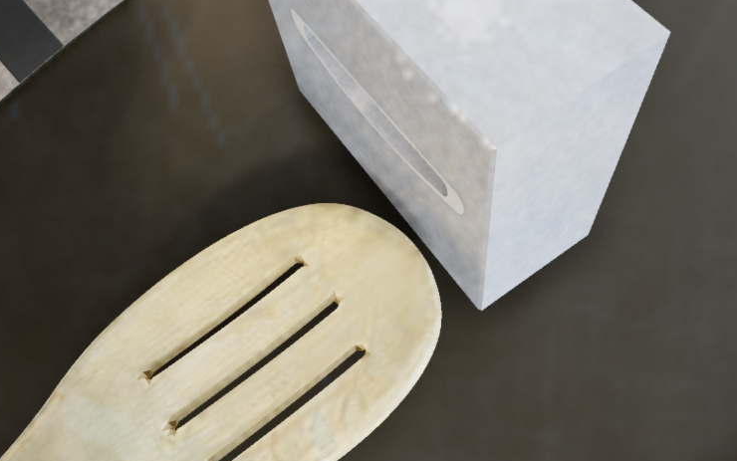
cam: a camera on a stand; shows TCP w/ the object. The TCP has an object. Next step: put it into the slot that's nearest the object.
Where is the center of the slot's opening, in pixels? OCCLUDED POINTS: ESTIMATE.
(371, 112)
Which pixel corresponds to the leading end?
(412, 242)
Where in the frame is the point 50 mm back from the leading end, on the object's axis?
(238, 367)
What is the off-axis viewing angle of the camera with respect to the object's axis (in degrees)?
71°
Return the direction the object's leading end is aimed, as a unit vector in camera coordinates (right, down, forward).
[0.79, -0.55, 0.27]
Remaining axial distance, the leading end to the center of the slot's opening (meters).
0.0080 m
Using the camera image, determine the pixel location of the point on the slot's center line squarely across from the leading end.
(343, 130)
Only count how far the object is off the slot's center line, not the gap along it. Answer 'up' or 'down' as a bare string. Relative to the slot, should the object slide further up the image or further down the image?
up
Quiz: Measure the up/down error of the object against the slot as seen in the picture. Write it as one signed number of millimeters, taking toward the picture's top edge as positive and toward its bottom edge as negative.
-31.2 mm
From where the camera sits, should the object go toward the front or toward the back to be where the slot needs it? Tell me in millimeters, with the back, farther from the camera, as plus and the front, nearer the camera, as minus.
-4.9 mm
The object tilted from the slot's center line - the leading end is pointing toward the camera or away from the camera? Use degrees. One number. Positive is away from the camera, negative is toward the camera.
8
